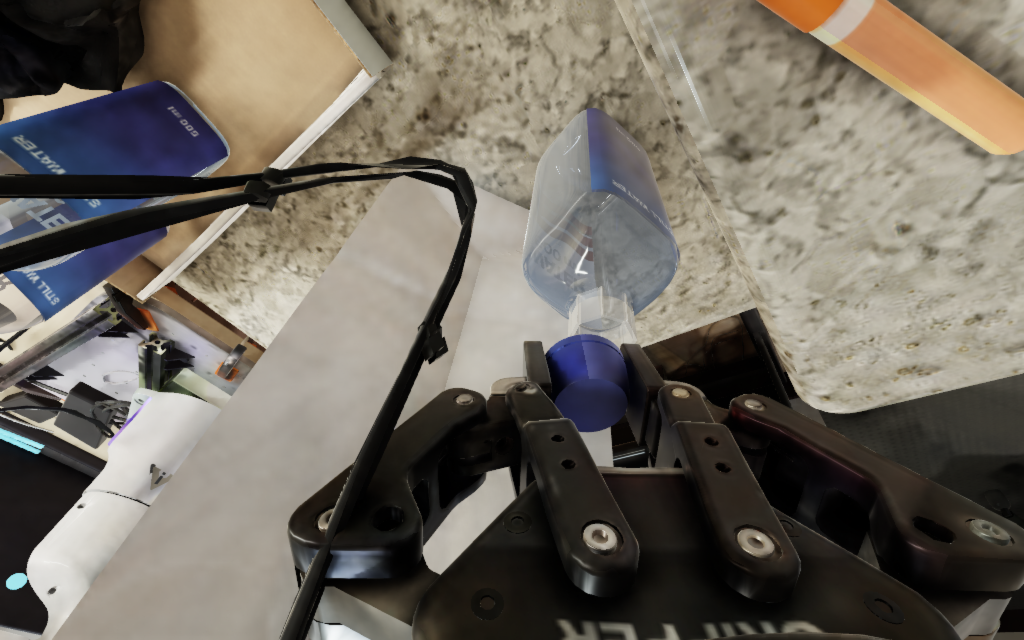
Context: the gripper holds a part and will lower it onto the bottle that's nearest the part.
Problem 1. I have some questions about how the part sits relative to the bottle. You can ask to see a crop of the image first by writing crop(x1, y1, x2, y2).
crop(530, 260, 720, 450)
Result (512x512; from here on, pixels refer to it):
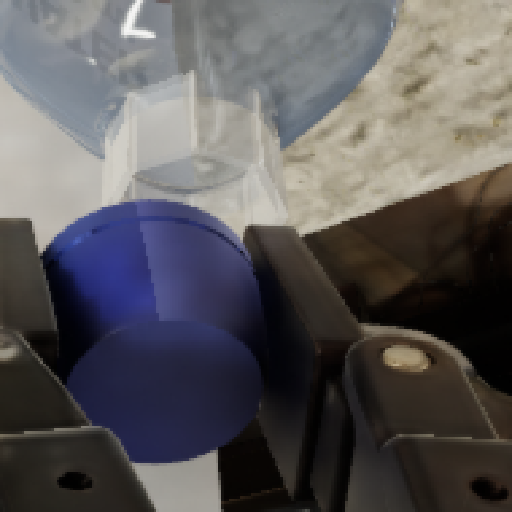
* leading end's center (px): [139, 287]
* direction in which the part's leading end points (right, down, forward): [0.00, -0.55, 0.84]
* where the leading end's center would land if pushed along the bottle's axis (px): [140, 239]

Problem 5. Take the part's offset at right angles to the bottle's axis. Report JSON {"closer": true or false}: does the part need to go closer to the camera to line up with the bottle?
{"closer": true}

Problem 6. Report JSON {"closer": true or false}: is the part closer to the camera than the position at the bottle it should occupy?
{"closer": false}

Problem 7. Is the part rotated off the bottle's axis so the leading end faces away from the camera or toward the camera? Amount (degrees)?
away, 8°

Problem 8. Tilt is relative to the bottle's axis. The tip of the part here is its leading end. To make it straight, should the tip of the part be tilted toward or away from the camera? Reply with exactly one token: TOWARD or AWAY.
TOWARD

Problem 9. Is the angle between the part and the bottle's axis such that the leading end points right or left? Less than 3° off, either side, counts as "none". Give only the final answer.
left
